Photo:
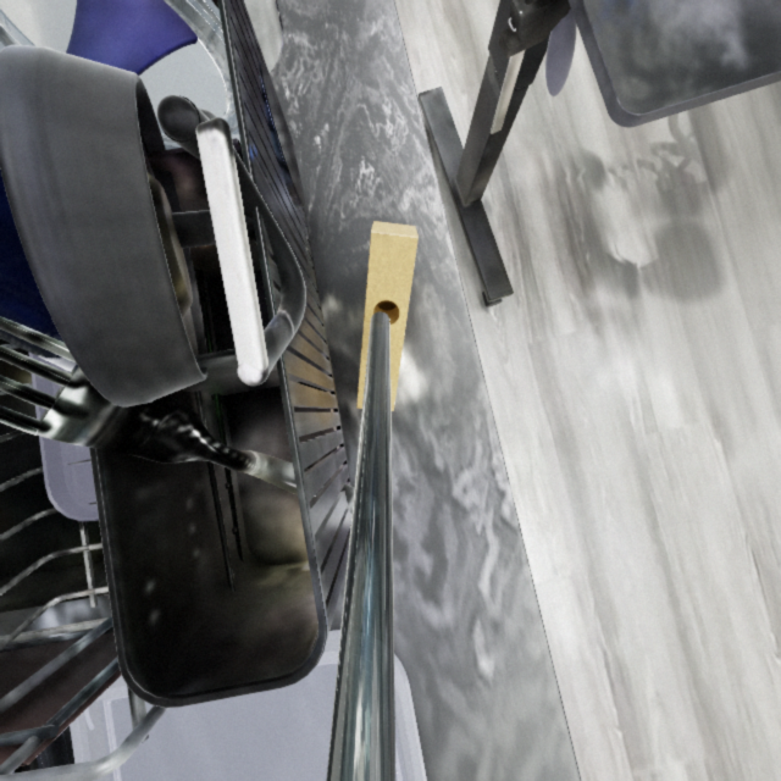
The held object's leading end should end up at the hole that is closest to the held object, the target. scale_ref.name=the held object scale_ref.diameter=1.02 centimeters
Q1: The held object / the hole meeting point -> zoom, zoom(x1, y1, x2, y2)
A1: zoom(340, 270, 470, 400)
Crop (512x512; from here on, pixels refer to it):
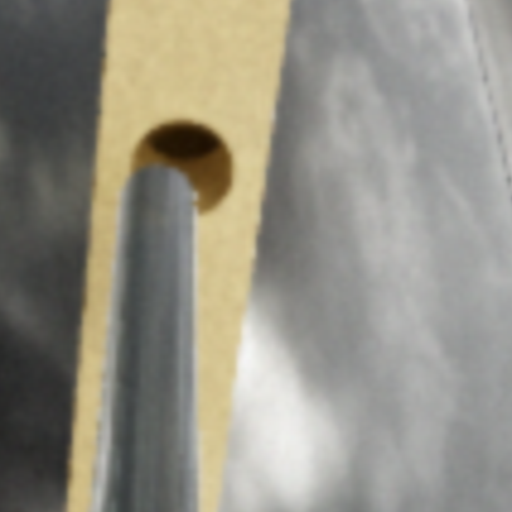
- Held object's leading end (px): [157, 200]
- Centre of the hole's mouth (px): [182, 170]
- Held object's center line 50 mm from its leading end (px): [150, 374]
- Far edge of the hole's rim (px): [179, 219]
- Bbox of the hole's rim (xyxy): [130, 120, 234, 219]
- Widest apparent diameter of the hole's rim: 104 px
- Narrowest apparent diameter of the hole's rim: 98 px
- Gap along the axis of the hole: 0.0030 m
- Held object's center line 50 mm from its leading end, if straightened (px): [145, 369]
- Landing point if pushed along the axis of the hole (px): [158, 192]
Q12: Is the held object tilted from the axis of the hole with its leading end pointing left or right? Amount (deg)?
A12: Left, 1°
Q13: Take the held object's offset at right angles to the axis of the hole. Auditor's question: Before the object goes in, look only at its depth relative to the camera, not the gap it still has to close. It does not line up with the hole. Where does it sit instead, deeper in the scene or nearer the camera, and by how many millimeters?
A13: Deeper in the scene, 3.4 mm
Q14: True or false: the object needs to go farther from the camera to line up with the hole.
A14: False
